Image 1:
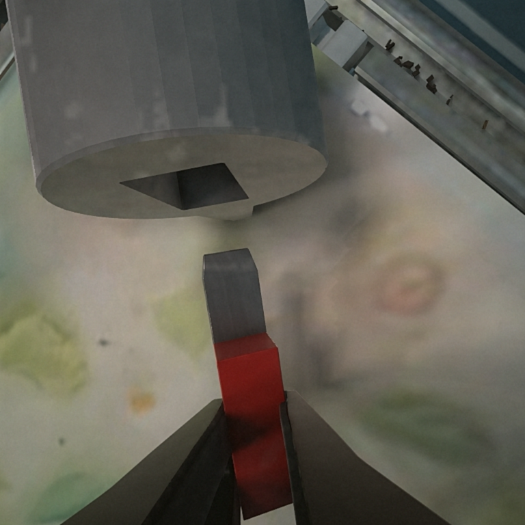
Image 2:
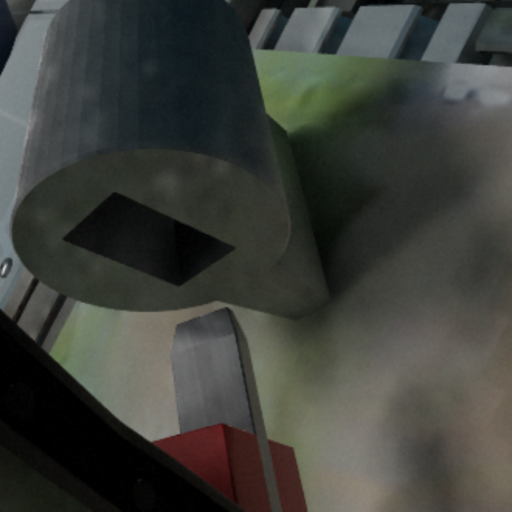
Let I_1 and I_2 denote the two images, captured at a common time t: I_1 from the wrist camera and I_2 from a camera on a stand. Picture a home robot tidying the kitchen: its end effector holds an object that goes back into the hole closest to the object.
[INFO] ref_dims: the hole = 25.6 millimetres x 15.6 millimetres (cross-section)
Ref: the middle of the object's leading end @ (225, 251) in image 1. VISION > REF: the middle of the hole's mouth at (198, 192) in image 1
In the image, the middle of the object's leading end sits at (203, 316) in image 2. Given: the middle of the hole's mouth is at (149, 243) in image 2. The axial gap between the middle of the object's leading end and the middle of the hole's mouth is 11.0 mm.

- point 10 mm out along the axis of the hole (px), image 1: (206, 246)
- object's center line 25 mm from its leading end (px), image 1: (243, 359)
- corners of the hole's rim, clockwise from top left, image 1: (117, 182), (223, 162), (249, 198), (182, 210)
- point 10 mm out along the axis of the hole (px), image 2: (151, 296)
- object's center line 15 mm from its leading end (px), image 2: (219, 414)
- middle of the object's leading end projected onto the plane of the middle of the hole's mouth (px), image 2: (198, 259)
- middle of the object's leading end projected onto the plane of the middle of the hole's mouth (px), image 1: (217, 201)
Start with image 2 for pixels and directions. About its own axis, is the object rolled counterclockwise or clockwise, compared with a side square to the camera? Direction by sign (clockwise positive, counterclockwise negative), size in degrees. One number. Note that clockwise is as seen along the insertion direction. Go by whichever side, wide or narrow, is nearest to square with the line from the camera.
-26.9
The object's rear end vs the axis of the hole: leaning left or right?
right
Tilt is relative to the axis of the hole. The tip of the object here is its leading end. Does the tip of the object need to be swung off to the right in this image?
Yes.
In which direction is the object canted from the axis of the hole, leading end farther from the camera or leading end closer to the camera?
closer
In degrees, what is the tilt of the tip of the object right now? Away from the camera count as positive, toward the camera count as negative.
-5.5°
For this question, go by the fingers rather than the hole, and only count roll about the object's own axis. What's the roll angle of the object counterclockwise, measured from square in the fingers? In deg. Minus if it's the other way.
-13.5
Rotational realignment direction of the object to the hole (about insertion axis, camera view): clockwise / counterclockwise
counterclockwise
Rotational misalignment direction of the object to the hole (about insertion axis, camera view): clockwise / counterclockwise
clockwise
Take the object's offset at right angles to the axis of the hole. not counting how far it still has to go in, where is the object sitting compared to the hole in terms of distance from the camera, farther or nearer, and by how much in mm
farther, 5.5 mm
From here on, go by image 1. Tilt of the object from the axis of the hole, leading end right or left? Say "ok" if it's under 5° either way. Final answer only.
ok
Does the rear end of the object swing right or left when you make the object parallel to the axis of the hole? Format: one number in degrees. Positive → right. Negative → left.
-0.2
